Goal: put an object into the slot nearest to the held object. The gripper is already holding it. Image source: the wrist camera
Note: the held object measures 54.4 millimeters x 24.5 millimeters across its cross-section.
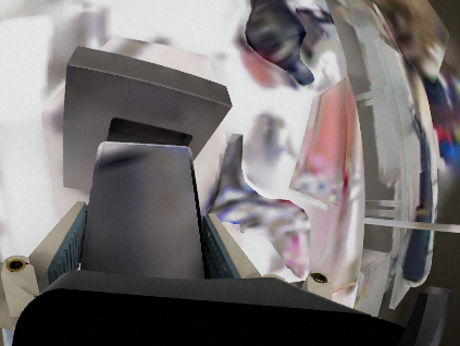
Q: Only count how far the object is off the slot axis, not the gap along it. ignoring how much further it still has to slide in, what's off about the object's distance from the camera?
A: it's too close
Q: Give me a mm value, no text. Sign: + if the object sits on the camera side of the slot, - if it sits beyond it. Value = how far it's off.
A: 3.6
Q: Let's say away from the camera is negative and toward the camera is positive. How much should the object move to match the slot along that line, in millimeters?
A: -3.6 mm
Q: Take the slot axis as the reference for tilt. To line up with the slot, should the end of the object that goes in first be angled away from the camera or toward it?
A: toward
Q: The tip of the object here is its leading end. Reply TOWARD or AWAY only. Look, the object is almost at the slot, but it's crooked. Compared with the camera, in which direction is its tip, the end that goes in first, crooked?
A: AWAY
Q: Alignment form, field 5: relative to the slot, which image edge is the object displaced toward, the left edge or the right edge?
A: Left edge
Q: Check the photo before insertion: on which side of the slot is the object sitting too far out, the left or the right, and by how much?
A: The left, 2.5 mm
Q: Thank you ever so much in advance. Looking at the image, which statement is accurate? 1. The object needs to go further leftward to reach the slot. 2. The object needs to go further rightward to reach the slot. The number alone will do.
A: 2
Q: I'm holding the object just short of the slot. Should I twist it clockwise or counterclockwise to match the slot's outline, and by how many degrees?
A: Clockwise, 12 degrees.
